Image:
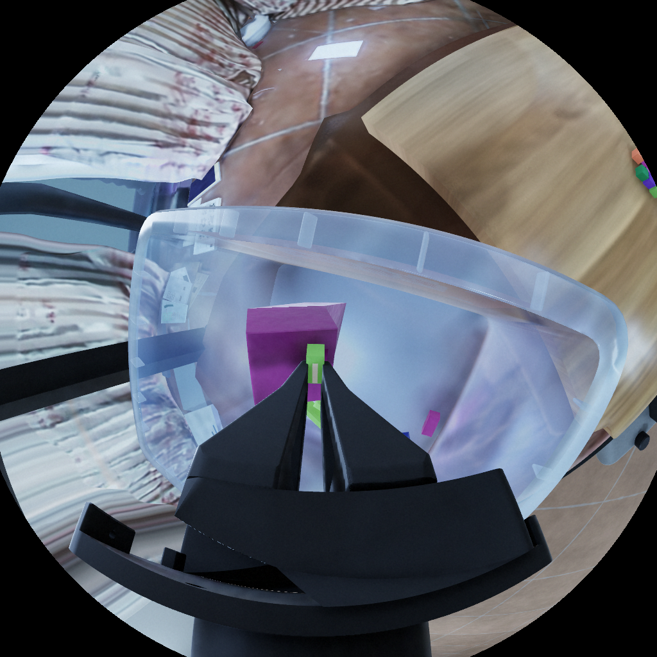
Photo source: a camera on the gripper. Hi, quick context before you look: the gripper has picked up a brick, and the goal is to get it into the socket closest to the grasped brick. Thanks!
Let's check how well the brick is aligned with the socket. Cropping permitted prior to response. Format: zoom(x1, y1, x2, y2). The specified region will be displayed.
zoom(260, 310, 360, 410)
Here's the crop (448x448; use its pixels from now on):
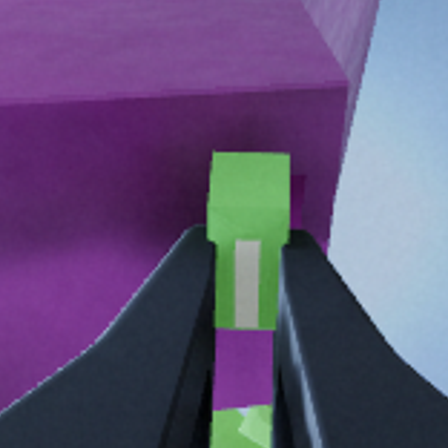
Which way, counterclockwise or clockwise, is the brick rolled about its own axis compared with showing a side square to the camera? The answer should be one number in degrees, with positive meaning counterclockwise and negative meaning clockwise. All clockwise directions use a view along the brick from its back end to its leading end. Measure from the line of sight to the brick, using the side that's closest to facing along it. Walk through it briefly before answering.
Across its leading end, its midline runs from [213, 213] to [286, 215]
Square to the camera, that would run from [213, 213] to [286, 216]
So it's rolled about 1° counterclockwise
So: +1
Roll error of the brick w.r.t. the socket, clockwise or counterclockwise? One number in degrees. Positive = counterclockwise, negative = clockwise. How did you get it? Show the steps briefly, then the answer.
Across its leading end, its midline runs from [213, 213] to [286, 215]
Matched to the socket, that would run from [213, 212] to [286, 217]
So it's rolled about 3° counterclockwise
So: +3
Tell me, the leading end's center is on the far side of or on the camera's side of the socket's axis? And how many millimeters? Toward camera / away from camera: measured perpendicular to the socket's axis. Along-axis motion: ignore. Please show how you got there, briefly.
Leading end at [249, 214], socket at [259, 240]
Gap along the axis ≈ 4.0 mm
Pushed straight in, it lands at [241, 193]
Its miss has a component of 49.9 px towards the camera
Scale that way ≈ 6.89 px/mm
Offset = 49.9 / 6.89 = 7.2 mm
So: camera's side, 7.2 mm
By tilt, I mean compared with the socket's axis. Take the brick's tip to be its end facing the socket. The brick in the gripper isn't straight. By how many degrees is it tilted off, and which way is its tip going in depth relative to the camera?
4°, tip away from the camera
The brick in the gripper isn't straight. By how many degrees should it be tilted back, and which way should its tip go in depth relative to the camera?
4°, tip toward the camera
